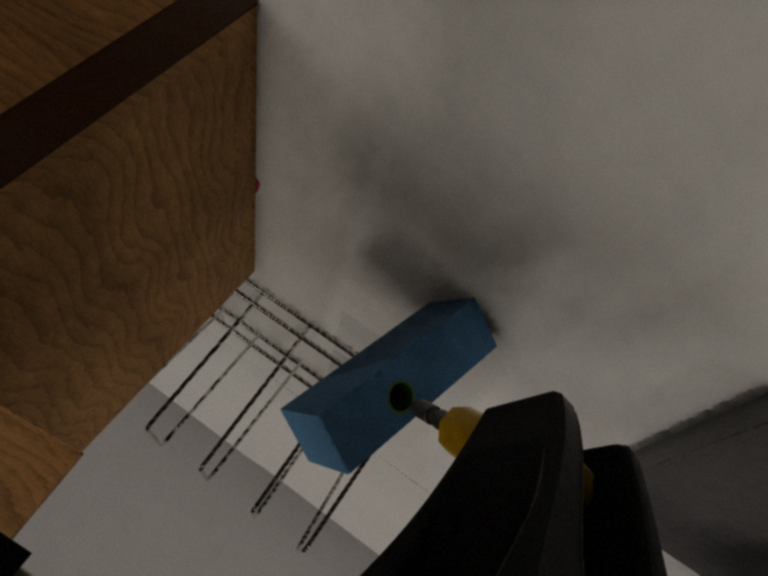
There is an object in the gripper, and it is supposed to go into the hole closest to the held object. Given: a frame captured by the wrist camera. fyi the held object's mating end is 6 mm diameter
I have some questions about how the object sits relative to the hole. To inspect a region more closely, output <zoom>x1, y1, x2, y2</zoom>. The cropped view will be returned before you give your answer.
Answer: <zoom>330, 290, 530, 490</zoom>
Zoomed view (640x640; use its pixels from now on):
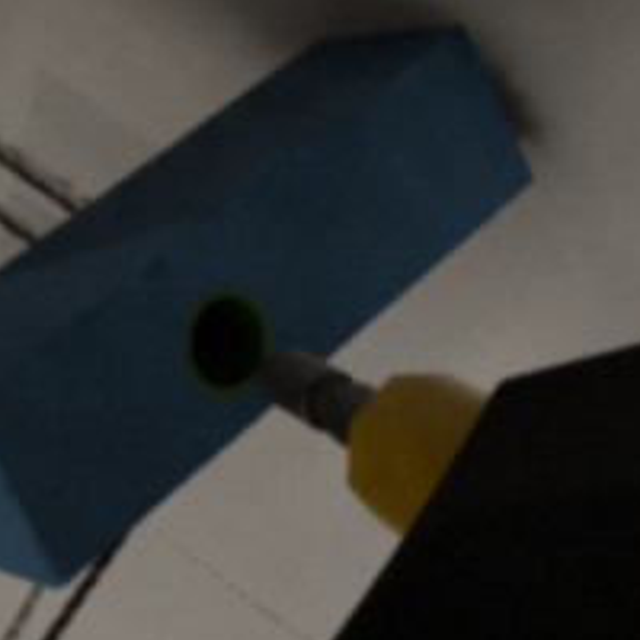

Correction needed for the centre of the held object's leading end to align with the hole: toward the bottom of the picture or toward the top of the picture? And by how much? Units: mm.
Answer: Up, 2 mm

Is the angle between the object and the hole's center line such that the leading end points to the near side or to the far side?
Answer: Far side

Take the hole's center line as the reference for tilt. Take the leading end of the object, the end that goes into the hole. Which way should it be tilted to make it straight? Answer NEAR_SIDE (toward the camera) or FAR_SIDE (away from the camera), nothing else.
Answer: NEAR_SIDE

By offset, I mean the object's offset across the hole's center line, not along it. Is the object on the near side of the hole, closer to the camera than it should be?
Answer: Yes

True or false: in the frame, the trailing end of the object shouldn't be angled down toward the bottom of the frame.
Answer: True

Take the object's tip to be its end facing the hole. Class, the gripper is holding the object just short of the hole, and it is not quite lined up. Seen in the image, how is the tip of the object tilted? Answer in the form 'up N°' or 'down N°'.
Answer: up 10.6°

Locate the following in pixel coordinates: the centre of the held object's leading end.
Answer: x=268, y=366

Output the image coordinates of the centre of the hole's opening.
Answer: x=227, y=342

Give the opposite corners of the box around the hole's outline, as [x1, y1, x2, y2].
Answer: [191, 297, 263, 388]

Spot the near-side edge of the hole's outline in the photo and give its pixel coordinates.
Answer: x=191, y=338

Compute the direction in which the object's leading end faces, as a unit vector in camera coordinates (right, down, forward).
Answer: [-0.38, -0.05, 0.93]

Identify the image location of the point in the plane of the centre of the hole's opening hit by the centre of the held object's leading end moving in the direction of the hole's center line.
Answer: x=180, y=356
